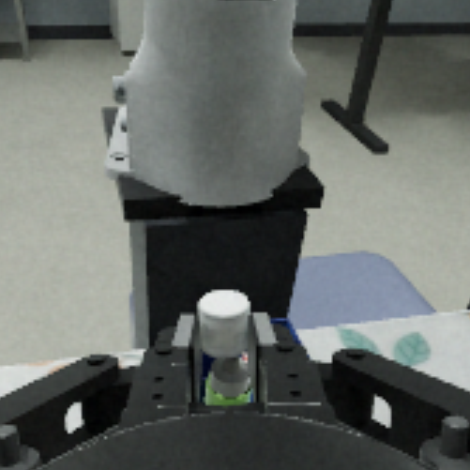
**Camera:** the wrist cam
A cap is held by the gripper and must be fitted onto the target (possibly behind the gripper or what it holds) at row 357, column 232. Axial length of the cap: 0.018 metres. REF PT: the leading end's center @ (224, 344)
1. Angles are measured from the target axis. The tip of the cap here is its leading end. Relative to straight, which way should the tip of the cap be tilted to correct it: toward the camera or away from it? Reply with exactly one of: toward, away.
away

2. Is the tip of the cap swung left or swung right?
It's swung right.

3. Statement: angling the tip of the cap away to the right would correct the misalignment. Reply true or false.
false

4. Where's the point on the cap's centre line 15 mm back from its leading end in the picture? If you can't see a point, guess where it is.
(223, 309)

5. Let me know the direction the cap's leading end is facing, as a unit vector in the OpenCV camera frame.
[0.04, 0.82, 0.57]

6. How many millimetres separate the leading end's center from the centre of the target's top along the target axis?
4.3 mm

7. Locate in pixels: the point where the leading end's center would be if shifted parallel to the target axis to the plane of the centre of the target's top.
(223, 353)
